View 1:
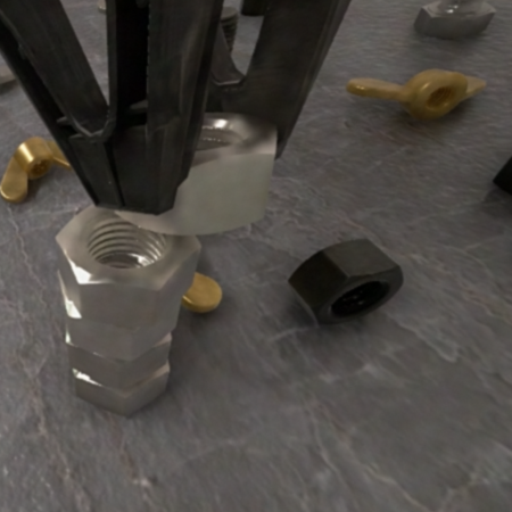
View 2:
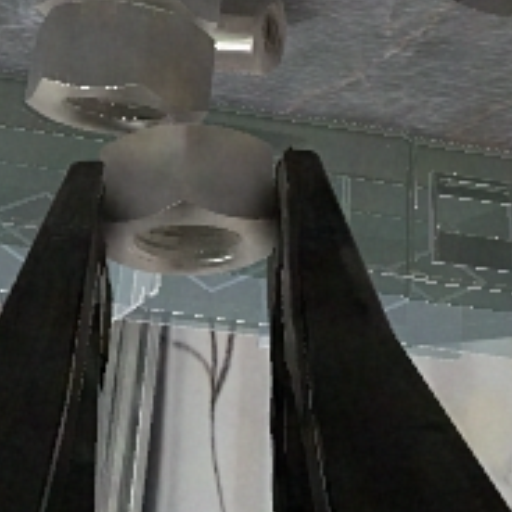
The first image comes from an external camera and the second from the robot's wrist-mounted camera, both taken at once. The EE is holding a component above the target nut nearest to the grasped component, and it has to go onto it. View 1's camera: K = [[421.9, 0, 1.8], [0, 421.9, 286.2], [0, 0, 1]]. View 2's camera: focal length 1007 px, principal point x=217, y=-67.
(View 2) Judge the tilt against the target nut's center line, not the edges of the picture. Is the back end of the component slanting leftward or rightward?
It slants rightward.
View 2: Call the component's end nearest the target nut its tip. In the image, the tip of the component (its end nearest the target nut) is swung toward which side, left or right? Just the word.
left
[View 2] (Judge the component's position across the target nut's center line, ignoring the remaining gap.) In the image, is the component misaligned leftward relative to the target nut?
No
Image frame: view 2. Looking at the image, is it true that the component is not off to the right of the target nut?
No
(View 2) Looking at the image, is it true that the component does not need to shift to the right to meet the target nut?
Yes
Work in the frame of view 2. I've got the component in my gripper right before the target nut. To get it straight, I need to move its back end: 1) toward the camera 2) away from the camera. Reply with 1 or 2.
2
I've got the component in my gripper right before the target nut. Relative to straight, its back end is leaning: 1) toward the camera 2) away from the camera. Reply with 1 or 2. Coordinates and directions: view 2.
1
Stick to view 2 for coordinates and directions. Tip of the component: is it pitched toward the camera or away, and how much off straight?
Away, 12°
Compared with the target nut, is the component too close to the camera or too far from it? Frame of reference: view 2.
Too far
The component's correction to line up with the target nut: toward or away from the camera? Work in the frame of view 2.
Toward
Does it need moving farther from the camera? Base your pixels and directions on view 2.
No.
